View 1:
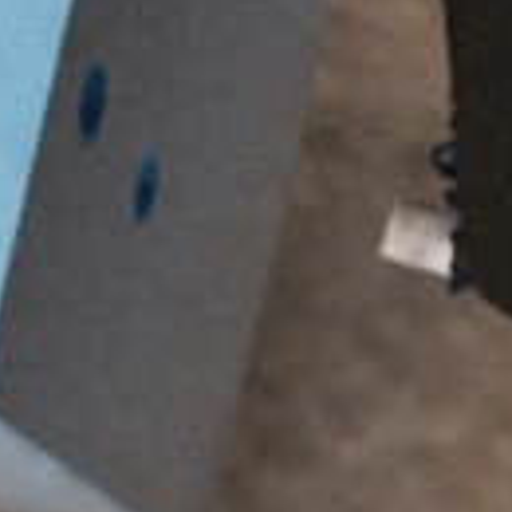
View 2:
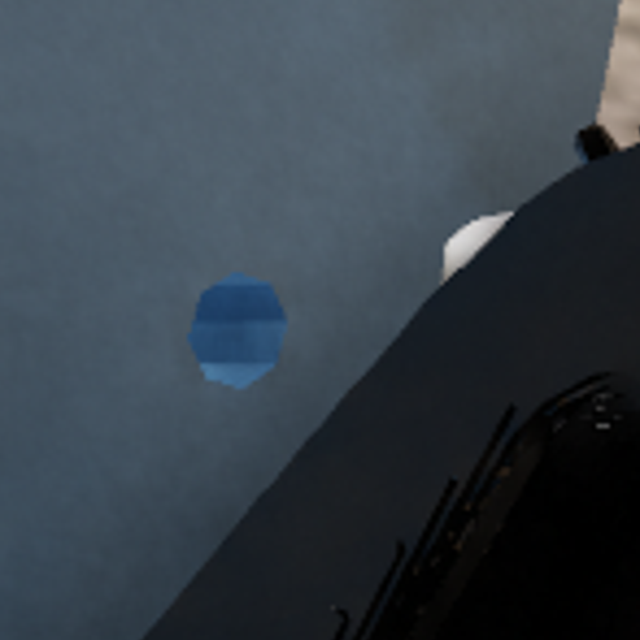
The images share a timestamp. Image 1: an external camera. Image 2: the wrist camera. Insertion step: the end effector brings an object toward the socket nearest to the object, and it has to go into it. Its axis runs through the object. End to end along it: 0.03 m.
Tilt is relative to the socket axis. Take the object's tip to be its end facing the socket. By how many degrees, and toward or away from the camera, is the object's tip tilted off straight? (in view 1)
7 degrees, toward the camera.
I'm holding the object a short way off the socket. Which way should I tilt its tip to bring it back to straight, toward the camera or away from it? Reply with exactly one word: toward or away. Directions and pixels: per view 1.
away
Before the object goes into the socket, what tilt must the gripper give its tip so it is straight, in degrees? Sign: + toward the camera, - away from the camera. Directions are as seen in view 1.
-7°
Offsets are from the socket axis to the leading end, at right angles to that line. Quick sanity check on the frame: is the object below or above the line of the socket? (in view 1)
Above
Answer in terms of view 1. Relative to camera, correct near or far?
Near
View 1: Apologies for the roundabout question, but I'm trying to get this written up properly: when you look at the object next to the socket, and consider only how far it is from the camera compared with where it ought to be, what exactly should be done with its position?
Move it closer to the camera
